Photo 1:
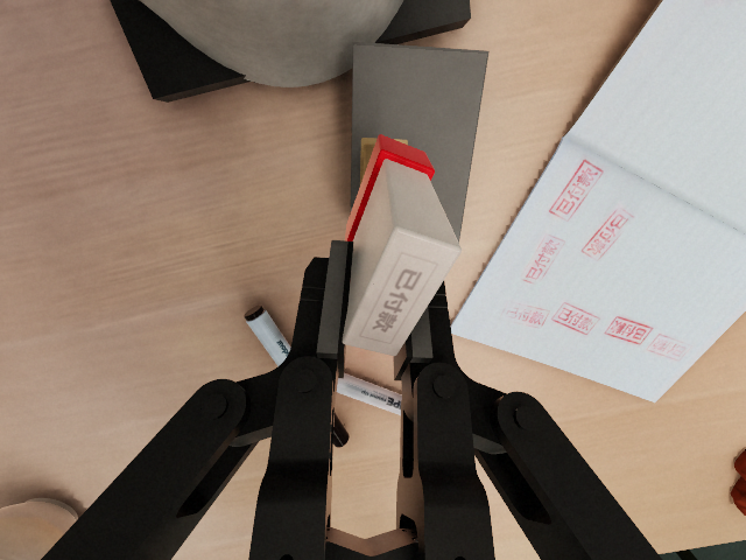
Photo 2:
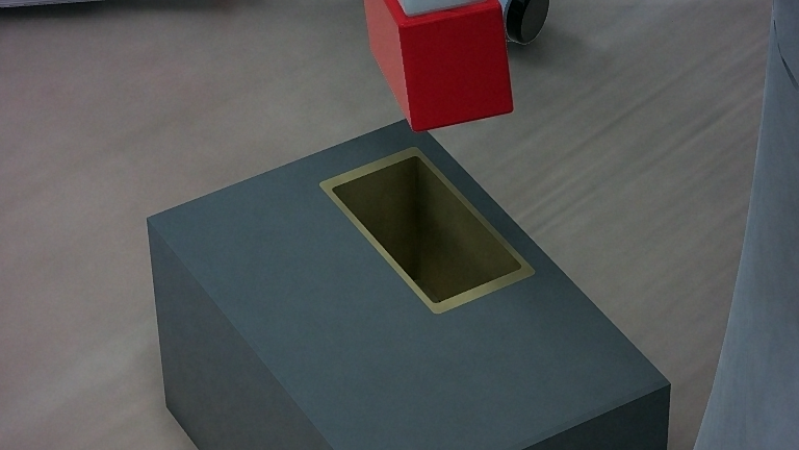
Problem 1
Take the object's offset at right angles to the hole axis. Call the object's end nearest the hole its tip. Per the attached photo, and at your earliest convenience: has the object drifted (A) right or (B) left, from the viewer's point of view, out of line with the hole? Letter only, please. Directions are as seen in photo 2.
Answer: A
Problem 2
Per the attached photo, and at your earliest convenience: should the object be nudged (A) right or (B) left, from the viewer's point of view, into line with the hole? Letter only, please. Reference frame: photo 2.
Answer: B
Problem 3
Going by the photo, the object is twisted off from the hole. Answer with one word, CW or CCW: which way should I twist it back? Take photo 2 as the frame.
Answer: CCW
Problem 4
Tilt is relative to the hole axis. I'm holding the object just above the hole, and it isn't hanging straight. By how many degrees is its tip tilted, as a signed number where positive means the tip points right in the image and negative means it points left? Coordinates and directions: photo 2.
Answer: 6°
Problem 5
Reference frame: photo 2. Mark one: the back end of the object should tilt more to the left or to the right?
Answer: right
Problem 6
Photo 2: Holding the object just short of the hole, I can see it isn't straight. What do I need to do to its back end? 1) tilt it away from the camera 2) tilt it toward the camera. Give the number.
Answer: 2
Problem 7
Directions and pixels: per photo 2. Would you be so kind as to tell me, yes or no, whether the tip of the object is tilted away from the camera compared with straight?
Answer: No
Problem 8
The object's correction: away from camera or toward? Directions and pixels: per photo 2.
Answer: Away from the camera.
